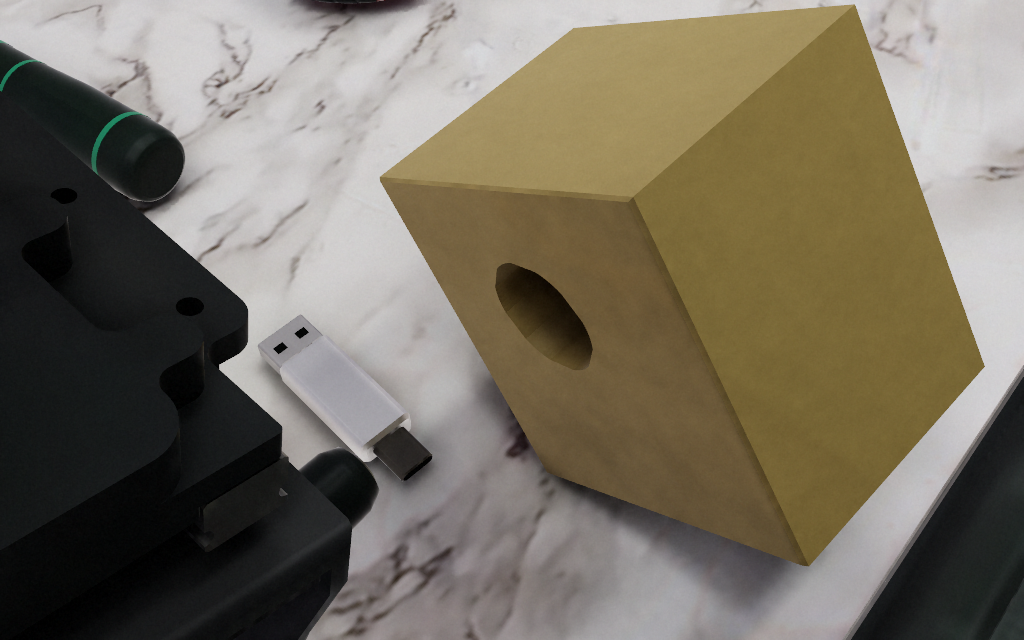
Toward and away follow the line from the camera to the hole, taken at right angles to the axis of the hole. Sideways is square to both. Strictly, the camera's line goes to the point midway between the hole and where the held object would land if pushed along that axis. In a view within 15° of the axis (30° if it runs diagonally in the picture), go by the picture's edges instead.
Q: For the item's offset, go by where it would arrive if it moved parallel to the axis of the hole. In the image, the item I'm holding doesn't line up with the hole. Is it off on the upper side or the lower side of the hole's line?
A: upper
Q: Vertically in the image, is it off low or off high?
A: High
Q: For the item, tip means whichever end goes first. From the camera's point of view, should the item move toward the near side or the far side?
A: Toward the far side.
